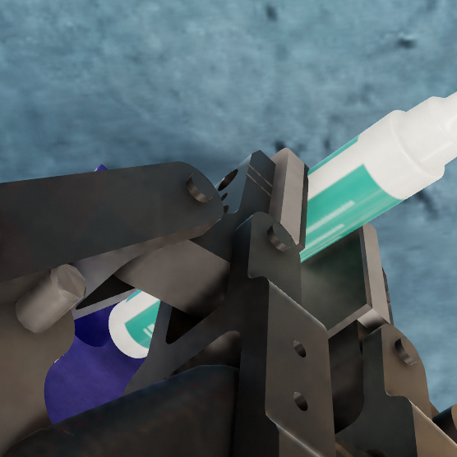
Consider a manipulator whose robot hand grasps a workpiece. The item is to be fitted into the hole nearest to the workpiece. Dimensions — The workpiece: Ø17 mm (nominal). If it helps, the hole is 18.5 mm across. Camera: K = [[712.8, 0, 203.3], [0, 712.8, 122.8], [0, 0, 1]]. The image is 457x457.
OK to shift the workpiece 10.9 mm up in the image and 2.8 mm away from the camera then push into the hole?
No. Swing the workpiece's tail end 5 degrees up in the image and 15 degrees away from the camera, pivoting on its leading end. Then make that move, and guide it straight in.
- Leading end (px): (132, 329)
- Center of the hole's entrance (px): (87, 319)
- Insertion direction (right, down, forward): [-0.68, 0.65, 0.33]
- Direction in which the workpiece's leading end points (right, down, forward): [-0.63, 0.54, 0.57]
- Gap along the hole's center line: 11.8 mm
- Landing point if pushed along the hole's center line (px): (106, 352)
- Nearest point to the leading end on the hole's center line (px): (112, 297)
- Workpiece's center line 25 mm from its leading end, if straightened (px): (191, 279)
